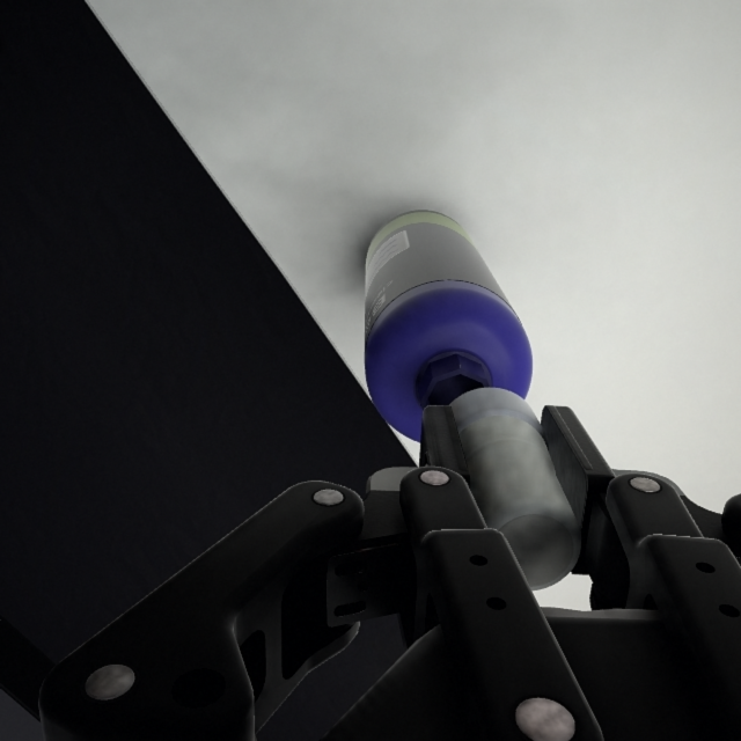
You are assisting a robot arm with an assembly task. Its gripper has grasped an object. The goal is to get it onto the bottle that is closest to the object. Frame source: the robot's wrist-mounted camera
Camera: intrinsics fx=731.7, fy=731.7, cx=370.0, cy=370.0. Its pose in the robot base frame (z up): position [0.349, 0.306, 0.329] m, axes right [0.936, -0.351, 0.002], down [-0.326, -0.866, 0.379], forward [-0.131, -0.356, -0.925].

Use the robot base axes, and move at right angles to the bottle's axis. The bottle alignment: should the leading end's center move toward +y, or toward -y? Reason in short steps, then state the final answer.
Move to the right ≈ -4.8 mm, along [1.00, -0.05, 0.00]
Move away from the viewer ≈ -2.9 mm, along [-0.05, -1.00, 0.00]
y: -4.8 × -0.05 + -2.9 × -1.0 = 3.1 mm
=> +y
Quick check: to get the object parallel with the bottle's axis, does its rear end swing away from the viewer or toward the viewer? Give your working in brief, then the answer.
If it were straight, the object would be seen about 29° from end-on
It's seen about 26° from end-on
Its rear end leans 29 - 26 = 3° toward the viewer, so its leading end points away from the viewer
=> Away
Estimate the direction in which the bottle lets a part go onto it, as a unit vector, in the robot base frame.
[0.00, 0.00, -1.00]
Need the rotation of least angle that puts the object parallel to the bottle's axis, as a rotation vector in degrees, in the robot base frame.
[3, -1, 0]
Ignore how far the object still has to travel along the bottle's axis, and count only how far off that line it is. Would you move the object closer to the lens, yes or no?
Yes
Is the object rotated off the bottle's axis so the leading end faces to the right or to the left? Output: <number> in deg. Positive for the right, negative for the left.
-1
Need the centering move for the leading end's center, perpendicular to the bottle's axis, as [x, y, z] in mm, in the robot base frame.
[-4.6, 3.1, 0.0]
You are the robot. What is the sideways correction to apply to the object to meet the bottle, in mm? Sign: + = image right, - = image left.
-4.8 mm
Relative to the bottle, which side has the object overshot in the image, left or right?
Right
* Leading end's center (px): (486, 434)
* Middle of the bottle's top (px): (457, 403)
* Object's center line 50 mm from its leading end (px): (529, 547)
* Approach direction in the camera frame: [0.00, -0.38, 0.93]
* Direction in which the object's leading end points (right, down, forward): [0.00, -0.32, 0.95]
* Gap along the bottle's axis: 15.4 mm
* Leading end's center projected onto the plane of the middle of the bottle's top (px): (478, 407)
